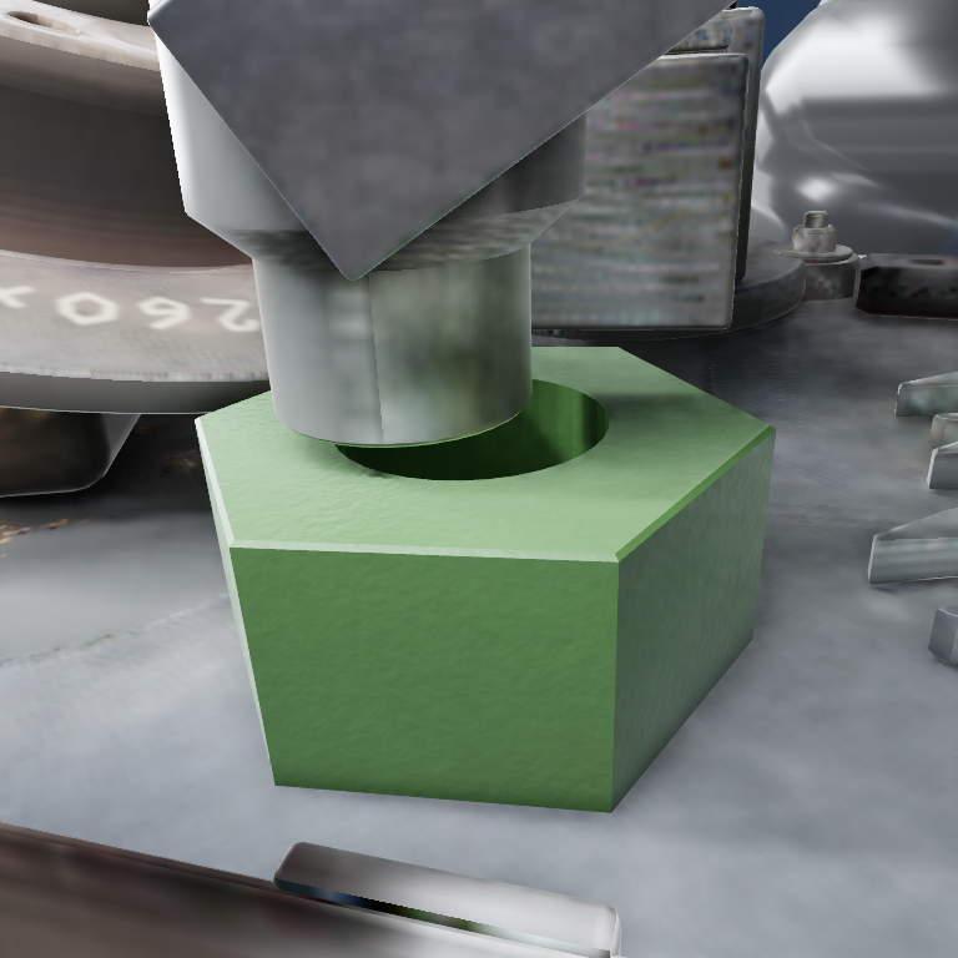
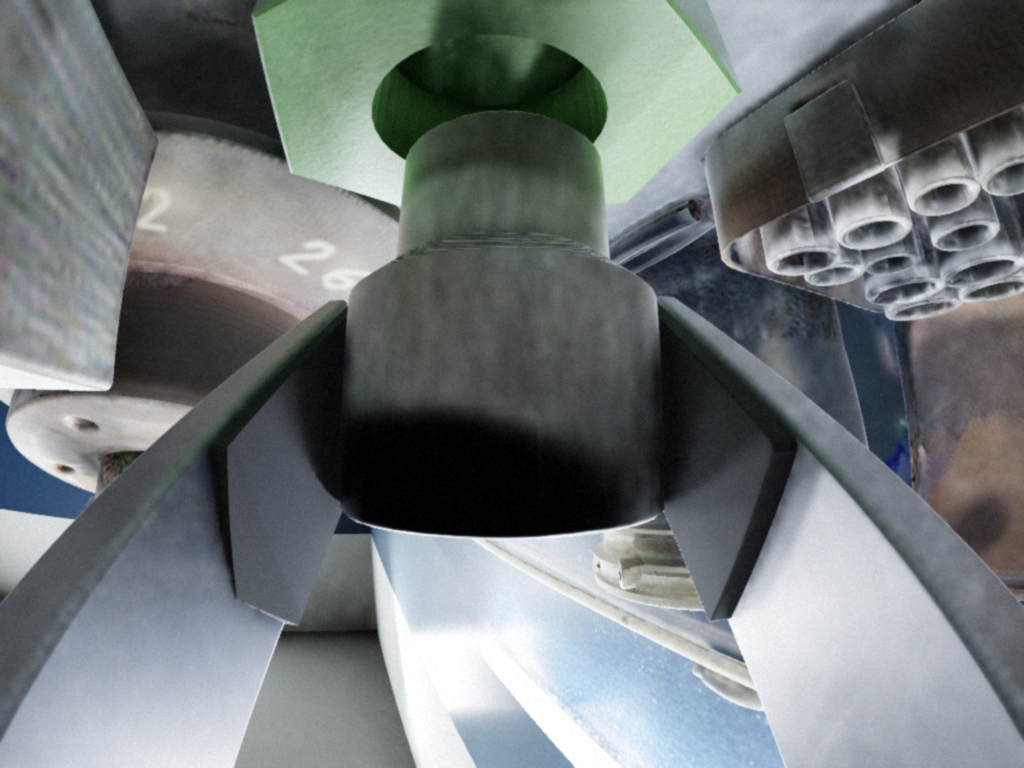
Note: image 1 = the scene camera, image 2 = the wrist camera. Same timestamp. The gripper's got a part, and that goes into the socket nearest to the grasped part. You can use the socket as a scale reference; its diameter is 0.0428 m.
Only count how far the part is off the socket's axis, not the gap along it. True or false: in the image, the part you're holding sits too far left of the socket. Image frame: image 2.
False
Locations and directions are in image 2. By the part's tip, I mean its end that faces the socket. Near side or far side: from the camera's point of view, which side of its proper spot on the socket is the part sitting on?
Far side
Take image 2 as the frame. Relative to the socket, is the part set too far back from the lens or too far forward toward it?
Too far back from the lens, 10 mm.
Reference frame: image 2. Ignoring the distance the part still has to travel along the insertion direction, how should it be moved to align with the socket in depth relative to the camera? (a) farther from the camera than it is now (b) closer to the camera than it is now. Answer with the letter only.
b
